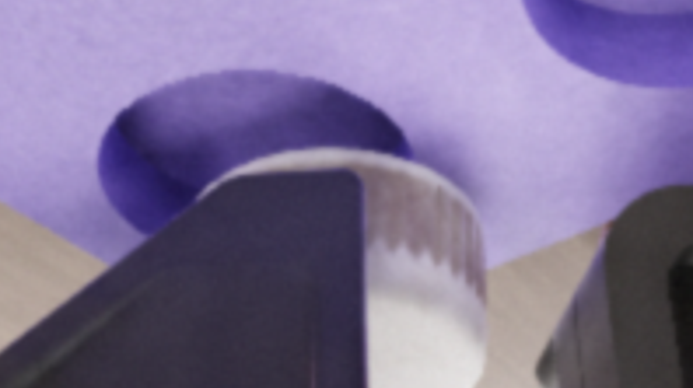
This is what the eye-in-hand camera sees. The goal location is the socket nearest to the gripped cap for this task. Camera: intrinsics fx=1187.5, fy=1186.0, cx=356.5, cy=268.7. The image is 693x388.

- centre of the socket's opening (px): [258, 179]
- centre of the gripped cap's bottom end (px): [334, 241]
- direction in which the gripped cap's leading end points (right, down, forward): [0.01, -0.83, 0.56]
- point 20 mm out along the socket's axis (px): [251, 359]
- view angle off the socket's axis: 52°
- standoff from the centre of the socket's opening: 2.3 mm
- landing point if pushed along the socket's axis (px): [334, 223]
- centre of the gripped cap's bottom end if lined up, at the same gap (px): [257, 198]

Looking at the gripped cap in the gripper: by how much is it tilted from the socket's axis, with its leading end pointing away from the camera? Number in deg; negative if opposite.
0

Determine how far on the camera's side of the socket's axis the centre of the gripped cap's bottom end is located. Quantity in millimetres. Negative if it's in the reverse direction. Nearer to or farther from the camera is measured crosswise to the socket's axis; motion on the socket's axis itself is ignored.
-7.0
